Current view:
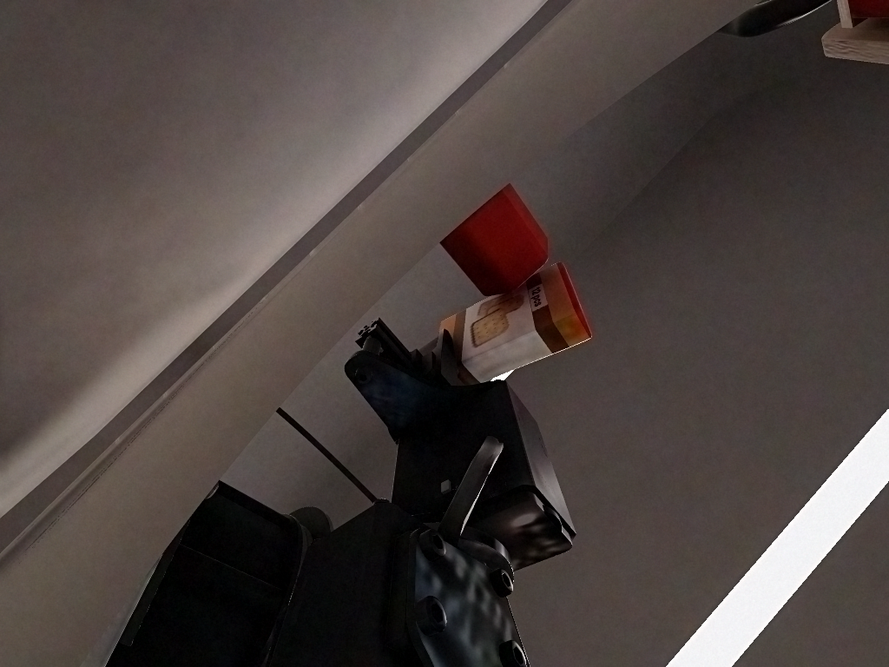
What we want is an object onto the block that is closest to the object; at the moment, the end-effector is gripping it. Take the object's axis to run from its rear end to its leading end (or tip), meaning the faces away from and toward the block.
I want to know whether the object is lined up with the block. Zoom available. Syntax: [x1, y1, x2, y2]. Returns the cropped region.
[390, 190, 620, 420]
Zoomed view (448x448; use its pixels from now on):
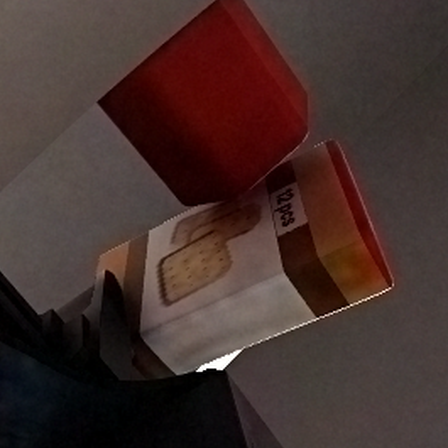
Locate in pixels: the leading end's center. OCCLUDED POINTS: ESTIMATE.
(206, 245)
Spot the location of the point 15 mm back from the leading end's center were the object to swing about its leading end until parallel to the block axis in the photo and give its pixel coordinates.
(239, 284)
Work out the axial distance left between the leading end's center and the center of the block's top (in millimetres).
5.2 mm
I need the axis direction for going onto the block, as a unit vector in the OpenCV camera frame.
[-0.64, -0.66, -0.40]
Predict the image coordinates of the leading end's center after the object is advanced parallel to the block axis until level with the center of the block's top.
(194, 231)
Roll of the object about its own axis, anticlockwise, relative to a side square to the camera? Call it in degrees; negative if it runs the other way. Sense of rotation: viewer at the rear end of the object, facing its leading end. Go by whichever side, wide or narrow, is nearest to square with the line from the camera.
18
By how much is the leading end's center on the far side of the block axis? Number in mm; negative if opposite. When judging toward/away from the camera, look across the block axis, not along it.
-18.2
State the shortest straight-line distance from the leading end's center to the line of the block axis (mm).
29.1 mm
